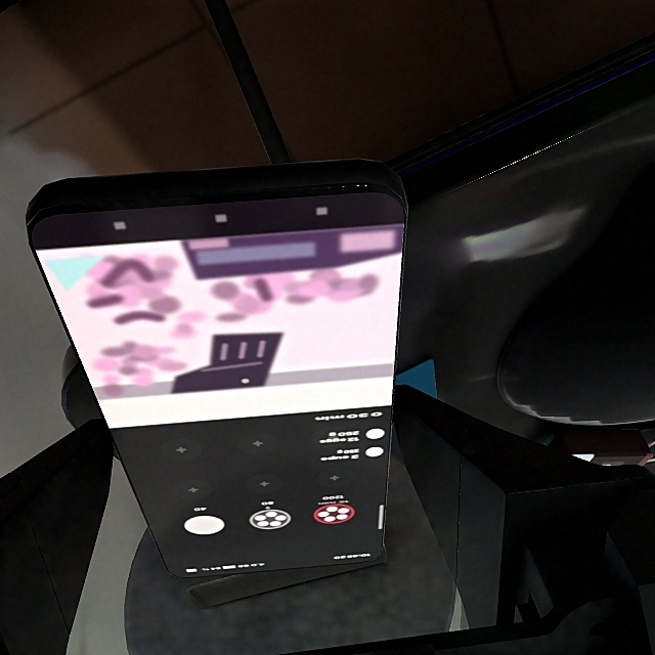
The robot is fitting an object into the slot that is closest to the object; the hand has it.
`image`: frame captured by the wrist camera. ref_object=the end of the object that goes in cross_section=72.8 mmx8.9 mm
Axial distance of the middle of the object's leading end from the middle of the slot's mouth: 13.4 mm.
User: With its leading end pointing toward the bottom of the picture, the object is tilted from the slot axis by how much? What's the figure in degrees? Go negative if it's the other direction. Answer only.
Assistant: 2.9

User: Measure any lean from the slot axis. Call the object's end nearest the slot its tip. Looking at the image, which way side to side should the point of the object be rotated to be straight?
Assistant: Right

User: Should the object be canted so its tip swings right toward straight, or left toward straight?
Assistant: Right

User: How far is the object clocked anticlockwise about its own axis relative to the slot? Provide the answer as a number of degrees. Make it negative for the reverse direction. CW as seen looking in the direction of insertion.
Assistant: -5.1

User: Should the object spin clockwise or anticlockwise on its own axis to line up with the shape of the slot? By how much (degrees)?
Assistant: 5.1° anticlockwise

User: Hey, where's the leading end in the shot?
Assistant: (276, 561)

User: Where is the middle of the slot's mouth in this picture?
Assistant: (285, 575)

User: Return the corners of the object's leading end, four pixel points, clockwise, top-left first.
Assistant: (182, 558), (367, 542), (370, 564), (181, 581)

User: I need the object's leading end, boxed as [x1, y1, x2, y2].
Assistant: [181, 542, 370, 581]

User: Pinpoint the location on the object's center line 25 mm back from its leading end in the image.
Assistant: (270, 527)

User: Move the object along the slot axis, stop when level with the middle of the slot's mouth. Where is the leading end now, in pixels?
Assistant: (285, 575)

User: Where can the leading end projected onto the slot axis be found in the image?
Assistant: (276, 561)
